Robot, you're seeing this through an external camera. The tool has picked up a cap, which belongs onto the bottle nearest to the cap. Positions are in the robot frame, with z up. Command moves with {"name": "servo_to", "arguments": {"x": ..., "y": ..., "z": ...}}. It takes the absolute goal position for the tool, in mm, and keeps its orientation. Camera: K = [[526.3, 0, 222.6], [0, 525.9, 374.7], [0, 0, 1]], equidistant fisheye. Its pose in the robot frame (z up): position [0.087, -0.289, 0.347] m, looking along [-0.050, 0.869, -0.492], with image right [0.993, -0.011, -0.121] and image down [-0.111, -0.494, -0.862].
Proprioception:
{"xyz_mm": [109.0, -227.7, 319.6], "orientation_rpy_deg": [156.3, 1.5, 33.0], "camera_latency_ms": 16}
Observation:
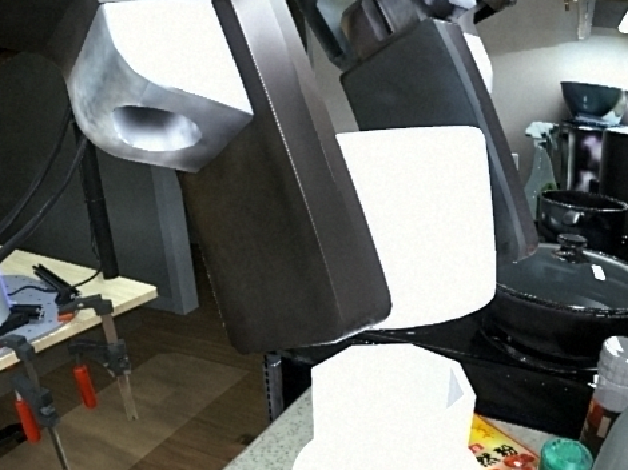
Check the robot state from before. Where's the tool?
[109.0, -227.7, 319.6]
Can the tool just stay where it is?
{"name": "servo_to", "arguments": {"x": 109.0, "y": -227.7, "z": 319.6}}
